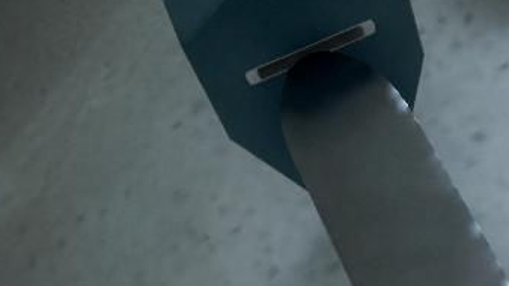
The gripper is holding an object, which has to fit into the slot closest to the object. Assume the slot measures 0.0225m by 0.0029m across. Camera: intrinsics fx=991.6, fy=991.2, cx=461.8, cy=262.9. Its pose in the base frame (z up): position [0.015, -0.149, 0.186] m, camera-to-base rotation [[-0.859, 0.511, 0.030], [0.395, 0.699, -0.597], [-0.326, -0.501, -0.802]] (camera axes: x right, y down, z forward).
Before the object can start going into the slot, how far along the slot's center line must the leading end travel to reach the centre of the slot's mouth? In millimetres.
1.0 mm
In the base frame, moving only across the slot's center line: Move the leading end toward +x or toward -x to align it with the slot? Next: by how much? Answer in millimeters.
-x, 0.2 mm
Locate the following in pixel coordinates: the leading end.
(311, 55)
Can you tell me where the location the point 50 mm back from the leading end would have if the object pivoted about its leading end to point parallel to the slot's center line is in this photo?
(404, 230)
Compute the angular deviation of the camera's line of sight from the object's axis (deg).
43.2°
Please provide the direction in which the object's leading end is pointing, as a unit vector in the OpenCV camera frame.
[-0.41, -0.74, 0.54]
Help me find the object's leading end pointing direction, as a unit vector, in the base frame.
[-0.01, -1.00, 0.07]
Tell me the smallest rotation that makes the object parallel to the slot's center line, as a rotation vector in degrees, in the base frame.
[4, 0, 1]
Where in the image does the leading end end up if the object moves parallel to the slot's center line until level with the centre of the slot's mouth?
(310, 51)
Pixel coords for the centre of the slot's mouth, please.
(311, 52)
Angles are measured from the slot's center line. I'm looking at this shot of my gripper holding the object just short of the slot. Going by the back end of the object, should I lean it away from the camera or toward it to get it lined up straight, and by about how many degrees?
Toward the camera, 4.2°
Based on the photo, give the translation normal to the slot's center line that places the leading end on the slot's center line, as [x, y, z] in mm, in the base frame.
[-0.2, 0.0, -0.2]
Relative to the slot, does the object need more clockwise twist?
No.
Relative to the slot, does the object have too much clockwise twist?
Yes.
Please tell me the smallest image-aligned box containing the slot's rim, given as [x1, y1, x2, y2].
[255, 23, 366, 80]
